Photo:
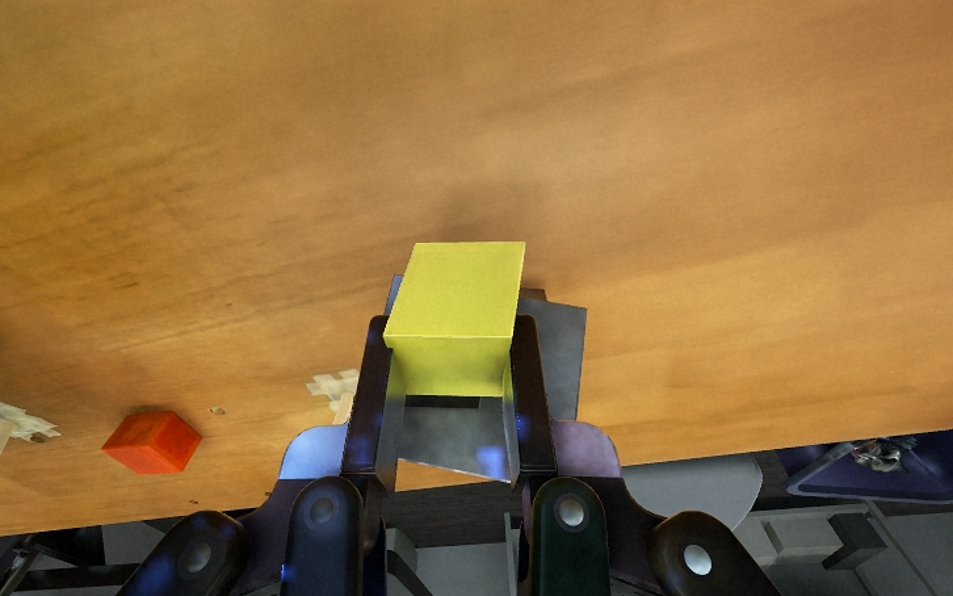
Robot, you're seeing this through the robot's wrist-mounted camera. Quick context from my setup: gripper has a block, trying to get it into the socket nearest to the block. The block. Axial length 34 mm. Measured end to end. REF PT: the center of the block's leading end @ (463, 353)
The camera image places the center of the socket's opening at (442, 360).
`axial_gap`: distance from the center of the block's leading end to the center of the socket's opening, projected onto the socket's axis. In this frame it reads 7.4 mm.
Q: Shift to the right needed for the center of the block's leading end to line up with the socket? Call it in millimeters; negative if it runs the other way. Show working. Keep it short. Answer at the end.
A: Leading end at (463, 353), socket at (442, 360)
Gap along the axis ≈ 7.4 mm
Pushed straight in, it lands at (463, 357)
Its miss has a component of 21.2 px to the right
Scale that way ≈ 3.11 px/mm
Offset = 21.2 / 3.11 = 6.8 mm
=> -6.8
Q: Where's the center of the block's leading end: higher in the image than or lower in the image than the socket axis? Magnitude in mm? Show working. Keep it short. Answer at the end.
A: Leading end at (463, 353), socket at (442, 360)
Gap along the axis ≈ 7.4 mm
Pushed straight in, it lands at (463, 357)
Its miss has a component of 2.2 px toward the top of the picture
Scale that way ≈ 3.07 px/mm
Offset = 2.2 / 3.07 = 0.7 mm
=> 0.7 mm higher
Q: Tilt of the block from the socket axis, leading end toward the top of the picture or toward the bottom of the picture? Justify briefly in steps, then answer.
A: Leading end at (463, 353)
30 mm back along its center line: (459, 294)
If it were straight, that would be at (462, 325)
The difference has a component of 32.3 px toward the top of the picture
At about 4.05 px/mm, that's 32.3 / 4.05 = 8.0 mm
Its back end leans asin(8.0 / 30) = 15° that way, so its leading end points toward the bottom of the picture
=> Down
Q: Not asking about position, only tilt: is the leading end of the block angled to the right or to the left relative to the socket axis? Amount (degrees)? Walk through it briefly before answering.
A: Leading end at (463, 353)
30 mm back along its center line: (459, 294)
If it were straight, that would be at (462, 325)
The difference has a component of 3.2 px to the left
At about 4.27 px/mm, that's 3.2 / 4.27 = 0.7 mm
Its back end leans asin(0.7 / 30) = 1° that way, so its leading end points to the right
=> 1° right
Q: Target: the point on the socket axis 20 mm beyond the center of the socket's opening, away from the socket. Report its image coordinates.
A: (438, 345)
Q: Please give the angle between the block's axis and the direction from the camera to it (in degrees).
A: 28
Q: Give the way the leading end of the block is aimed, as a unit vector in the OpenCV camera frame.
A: [0.03, 0.56, 0.83]
